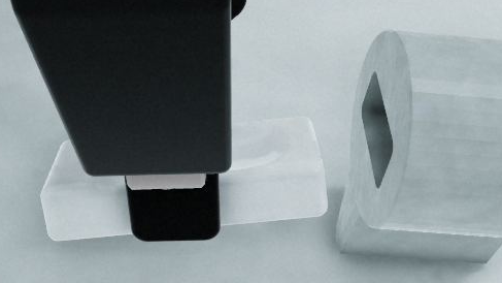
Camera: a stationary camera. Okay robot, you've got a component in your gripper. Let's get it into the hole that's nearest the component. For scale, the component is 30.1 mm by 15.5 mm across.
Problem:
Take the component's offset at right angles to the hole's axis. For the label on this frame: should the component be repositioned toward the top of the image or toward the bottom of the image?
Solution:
Top
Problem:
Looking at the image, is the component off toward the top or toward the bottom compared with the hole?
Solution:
It's off toward the bottom of the image.
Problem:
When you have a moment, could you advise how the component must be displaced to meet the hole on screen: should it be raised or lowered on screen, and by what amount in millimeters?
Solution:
Raised, 10.4 mm
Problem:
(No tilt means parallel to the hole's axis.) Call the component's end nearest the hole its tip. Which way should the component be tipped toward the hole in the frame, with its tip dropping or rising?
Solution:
dropping
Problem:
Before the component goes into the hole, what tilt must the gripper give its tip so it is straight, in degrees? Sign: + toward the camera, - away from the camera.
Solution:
-7°
